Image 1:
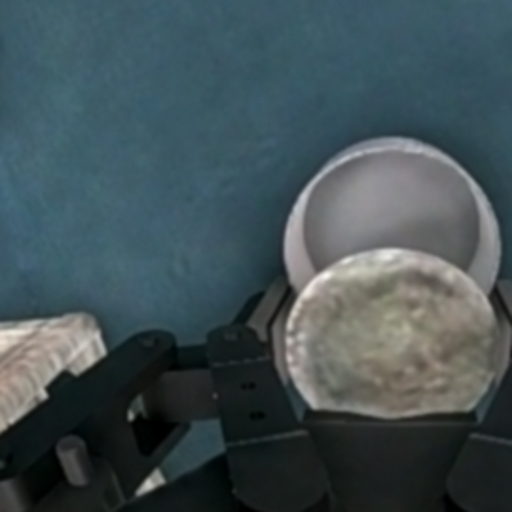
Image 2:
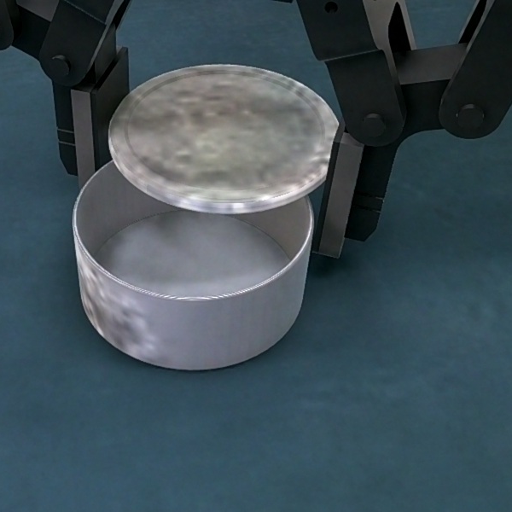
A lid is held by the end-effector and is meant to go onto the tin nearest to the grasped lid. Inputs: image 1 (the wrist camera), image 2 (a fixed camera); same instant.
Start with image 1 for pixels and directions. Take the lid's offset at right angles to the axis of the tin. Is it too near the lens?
No

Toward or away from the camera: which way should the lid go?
Toward the camera

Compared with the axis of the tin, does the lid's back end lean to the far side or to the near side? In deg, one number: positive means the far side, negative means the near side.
0

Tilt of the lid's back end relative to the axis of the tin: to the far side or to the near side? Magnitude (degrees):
0°

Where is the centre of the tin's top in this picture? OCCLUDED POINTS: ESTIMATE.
[392, 256]

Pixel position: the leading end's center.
[392, 350]

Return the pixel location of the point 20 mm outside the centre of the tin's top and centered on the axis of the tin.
[393, 284]

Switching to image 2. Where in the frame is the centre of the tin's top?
[191, 211]

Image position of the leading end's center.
[222, 137]

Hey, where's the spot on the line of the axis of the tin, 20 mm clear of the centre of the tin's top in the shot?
[192, 143]

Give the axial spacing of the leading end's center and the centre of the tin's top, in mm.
3

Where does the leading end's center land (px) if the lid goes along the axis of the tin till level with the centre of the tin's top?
[222, 146]

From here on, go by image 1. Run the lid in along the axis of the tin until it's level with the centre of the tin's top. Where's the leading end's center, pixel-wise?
[392, 344]
